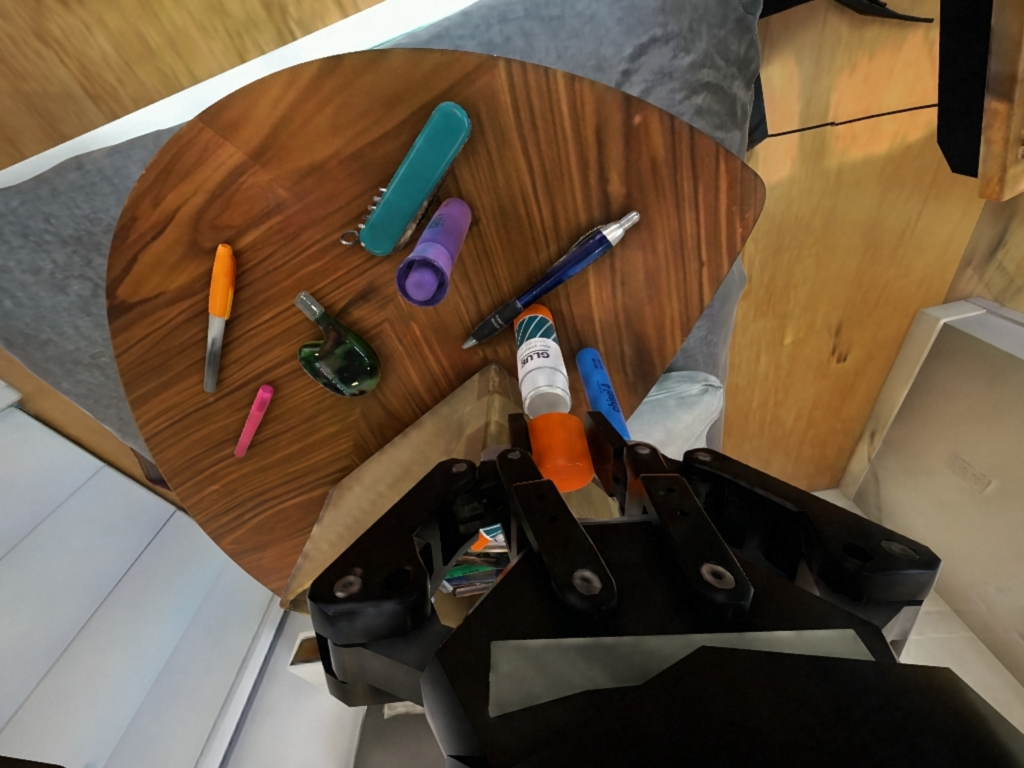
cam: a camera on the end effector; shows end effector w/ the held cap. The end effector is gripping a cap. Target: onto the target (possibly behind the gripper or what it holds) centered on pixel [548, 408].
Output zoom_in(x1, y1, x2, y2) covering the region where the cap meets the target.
zoom_in(460, 340, 620, 500)
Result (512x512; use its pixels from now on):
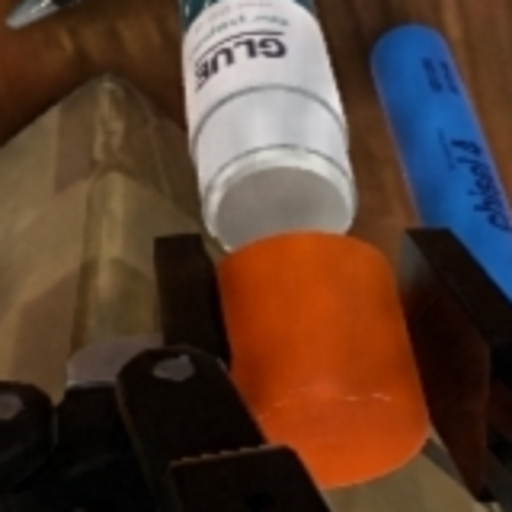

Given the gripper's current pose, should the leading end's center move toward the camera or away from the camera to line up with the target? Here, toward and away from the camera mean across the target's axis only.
away

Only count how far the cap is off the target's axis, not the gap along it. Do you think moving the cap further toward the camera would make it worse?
Yes

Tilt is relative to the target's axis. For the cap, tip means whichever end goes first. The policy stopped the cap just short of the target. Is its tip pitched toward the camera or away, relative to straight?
Its tip is pitched toward the camera.

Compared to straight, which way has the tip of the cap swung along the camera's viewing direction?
Toward the camera
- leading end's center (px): (296, 287)
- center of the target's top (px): (282, 218)
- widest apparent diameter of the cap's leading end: 191 px
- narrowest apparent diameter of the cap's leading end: 105 px
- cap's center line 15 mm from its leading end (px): (311, 378)
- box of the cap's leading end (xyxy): [201, 229, 392, 337]
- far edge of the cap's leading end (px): (304, 337)
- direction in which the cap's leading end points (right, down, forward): [-0.06, -0.75, 0.66]
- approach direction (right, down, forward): [-0.02, -0.59, 0.81]
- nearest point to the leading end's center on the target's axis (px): (294, 295)
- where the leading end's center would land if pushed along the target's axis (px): (284, 210)
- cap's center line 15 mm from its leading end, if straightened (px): (309, 363)
